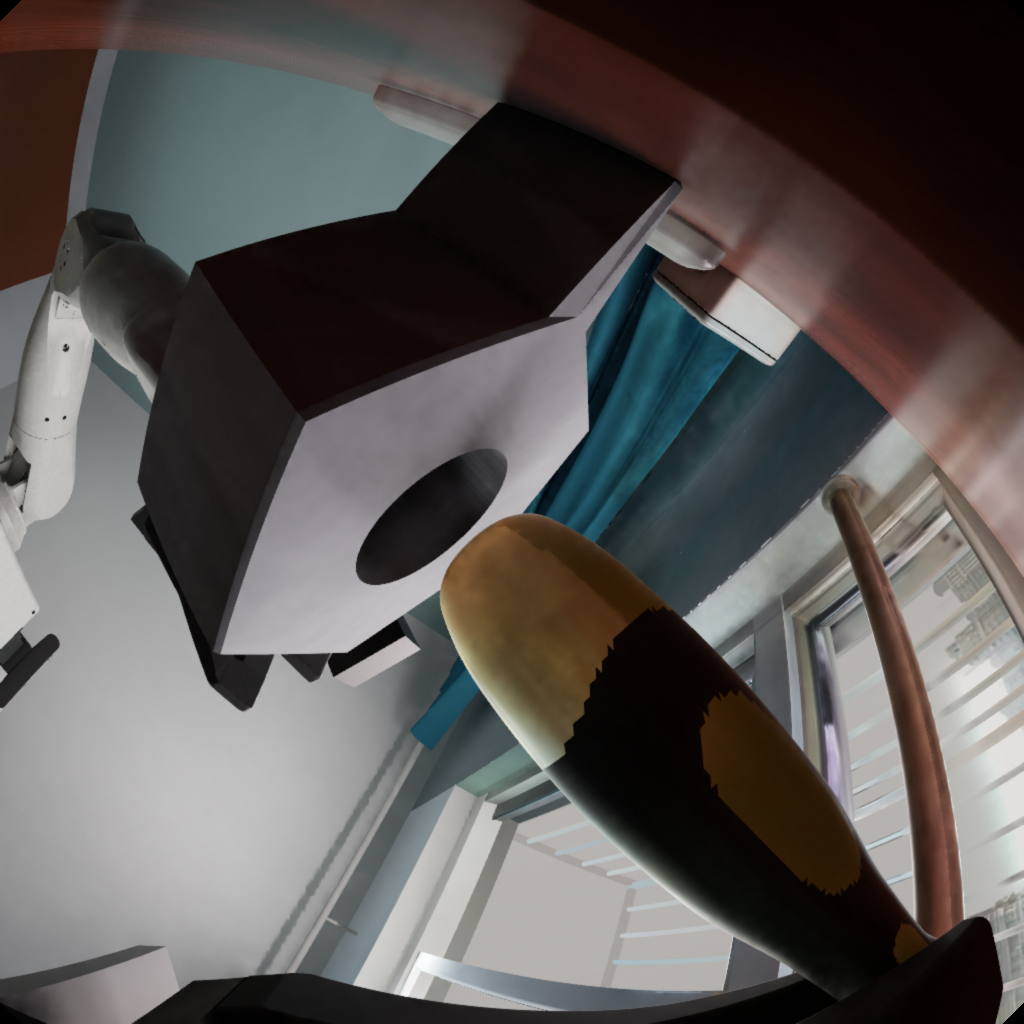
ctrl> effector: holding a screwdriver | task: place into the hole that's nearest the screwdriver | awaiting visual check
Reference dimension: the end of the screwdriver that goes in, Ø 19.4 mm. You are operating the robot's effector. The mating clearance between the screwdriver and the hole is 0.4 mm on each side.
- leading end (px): (480, 548)
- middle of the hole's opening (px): (435, 521)
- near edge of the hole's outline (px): (406, 490)
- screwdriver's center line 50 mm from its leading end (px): (789, 874)
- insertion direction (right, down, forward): [-0.66, -0.70, 0.28]
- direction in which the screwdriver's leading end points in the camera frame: [-0.64, -0.67, 0.38]
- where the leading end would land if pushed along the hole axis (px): (455, 520)
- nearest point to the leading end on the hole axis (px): (461, 551)
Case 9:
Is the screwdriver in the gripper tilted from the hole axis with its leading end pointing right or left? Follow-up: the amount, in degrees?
0°
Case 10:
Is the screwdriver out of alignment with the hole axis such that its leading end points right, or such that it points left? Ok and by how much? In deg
0°
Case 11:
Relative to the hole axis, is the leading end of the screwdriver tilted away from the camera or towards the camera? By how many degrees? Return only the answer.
away, 6°
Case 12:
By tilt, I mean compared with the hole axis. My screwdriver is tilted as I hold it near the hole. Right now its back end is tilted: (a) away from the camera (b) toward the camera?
b
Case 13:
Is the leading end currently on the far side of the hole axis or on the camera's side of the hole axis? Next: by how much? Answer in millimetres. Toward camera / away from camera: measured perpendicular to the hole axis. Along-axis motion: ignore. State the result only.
far side, 4 mm
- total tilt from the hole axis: 6°
